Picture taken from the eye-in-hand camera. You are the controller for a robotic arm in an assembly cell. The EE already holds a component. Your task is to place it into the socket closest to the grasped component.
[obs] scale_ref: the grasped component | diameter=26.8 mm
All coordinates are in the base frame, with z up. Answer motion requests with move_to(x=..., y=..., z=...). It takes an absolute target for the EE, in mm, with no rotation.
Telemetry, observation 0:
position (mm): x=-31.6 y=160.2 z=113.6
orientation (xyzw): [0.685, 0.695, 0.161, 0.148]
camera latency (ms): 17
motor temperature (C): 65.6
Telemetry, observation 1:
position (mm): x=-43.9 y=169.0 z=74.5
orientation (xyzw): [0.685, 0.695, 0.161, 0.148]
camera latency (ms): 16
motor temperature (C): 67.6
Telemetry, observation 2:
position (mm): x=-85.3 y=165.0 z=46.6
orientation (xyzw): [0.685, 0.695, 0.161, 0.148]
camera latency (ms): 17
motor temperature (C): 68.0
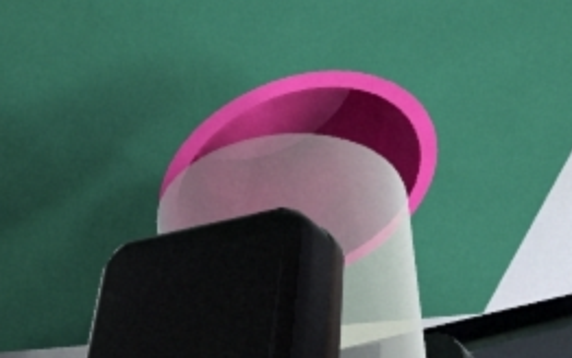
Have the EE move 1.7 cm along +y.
move_to(x=-85.3, y=182.0, z=46.6)

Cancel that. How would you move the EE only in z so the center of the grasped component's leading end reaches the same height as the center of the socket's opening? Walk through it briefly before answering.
Now at x=-85.3 y=165.0 z=46.6
Move by x=0.0 y=0.0 z=-5.3
x: -85.3 + 0.0 = -85.3
y: 165.0 + 0.0 = 165.0
z: 46.6 - 5.3 = 41.3
Answer: move_to(x=-85.3, y=165.0, z=41.3)
